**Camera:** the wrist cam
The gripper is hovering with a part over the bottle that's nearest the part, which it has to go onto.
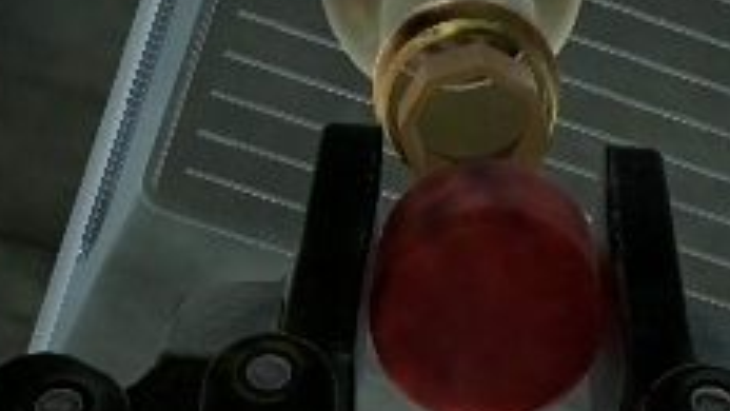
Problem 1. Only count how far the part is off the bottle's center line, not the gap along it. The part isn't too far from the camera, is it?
Yes, it is.

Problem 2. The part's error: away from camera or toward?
Away from the camera.
